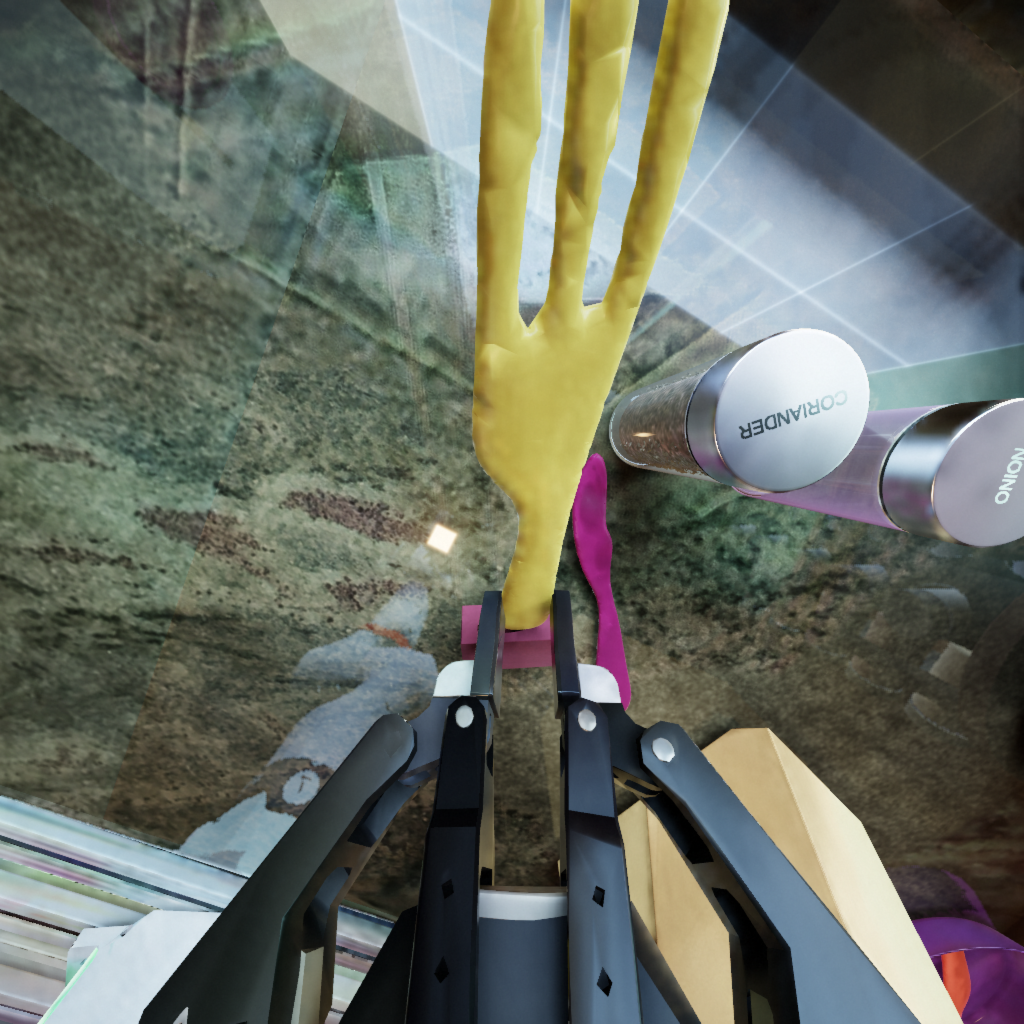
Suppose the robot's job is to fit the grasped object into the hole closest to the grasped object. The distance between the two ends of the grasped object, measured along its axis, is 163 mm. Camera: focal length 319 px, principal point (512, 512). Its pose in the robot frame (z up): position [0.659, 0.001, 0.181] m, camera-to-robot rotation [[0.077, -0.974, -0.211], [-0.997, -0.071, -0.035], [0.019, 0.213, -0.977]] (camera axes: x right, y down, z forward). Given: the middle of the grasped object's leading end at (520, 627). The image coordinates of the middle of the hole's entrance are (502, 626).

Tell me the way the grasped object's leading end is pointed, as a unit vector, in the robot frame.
[-0.75, -0.06, -0.66]
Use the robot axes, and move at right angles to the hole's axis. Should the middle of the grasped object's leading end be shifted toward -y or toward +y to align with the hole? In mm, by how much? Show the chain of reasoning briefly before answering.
Move to the right ≈ -8.8 mm, along [-0.03, -1.00, 0.09]
Move away from the viewer ≈ -0.3 mm, along [0.54, -0.09, -0.84]
y: -8.8 × -1.0 + -0.3 × -0.09 = 8.8 mm
So: +y, 8.8 mm
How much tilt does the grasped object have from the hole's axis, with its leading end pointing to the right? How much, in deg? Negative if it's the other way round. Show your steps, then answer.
Leading end at (520, 627)
50 mm back along its center line: (526, 583)
If it were straight, that would be at (531, 565)
The difference has a component of 3.4 px to the left
At about 2.81 px/mm, that's 3.4 / 2.81 = 1.2 mm
Its rear end leans asin(1.2 / 50) = 1° that way, so its leading end points to the right
So: 1
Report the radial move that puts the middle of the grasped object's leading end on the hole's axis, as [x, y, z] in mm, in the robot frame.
[0.2, 8.8, -0.5]
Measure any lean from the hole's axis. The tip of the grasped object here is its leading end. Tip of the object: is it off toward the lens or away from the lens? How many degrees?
Away from the lens, 8°
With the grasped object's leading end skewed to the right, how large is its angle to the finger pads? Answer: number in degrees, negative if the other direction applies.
-4
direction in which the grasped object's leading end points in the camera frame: [-0.01, 0.60, 0.80]
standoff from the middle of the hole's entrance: 1.7 mm
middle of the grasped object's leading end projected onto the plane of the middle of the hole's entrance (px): (520, 628)
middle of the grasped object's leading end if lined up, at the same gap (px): (502, 625)
